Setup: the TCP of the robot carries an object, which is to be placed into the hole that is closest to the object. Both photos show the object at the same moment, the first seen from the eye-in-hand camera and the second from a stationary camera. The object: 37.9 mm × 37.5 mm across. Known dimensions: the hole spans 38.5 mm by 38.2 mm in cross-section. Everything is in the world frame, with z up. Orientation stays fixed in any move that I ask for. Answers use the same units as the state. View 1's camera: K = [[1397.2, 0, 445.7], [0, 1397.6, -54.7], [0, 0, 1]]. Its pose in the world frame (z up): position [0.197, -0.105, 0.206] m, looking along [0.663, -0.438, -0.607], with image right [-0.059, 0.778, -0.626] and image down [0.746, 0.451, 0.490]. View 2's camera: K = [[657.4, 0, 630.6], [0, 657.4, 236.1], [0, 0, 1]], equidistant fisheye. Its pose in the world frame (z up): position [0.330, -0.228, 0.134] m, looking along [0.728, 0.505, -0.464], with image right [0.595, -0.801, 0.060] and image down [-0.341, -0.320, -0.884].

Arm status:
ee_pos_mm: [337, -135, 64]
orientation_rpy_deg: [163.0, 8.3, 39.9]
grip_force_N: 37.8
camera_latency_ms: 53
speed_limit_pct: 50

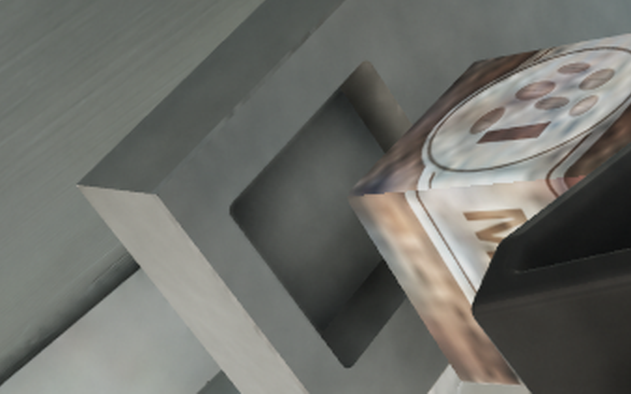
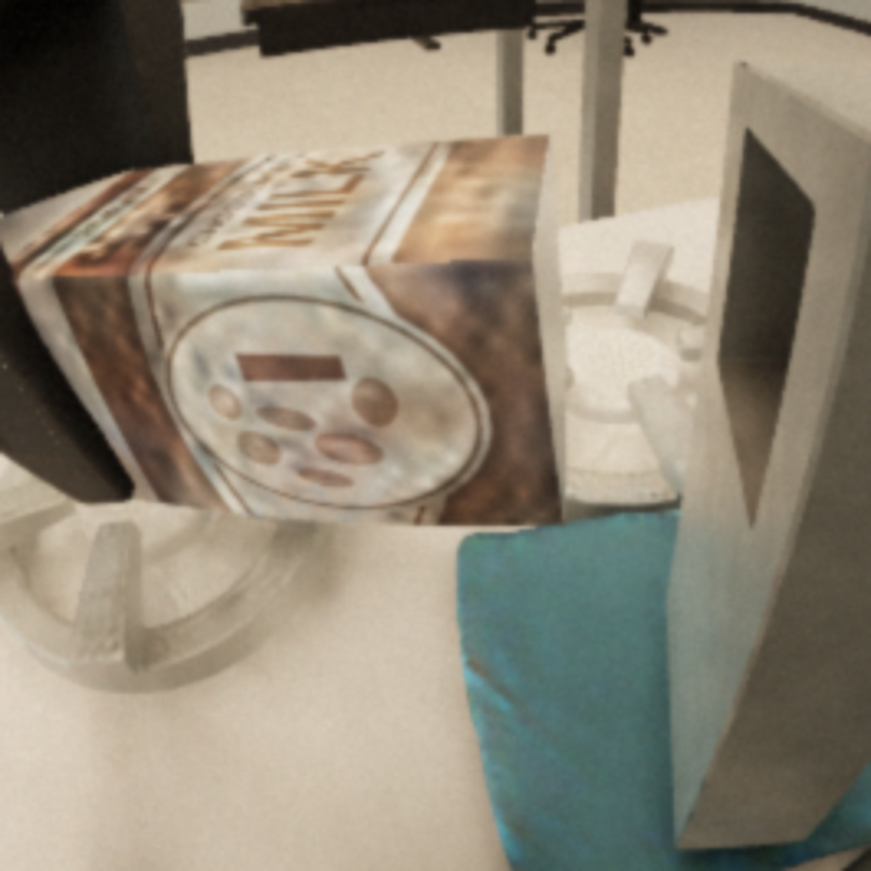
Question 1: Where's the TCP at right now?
[337, -135, 64]

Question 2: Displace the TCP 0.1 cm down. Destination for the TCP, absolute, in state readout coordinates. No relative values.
[337, -135, 63]
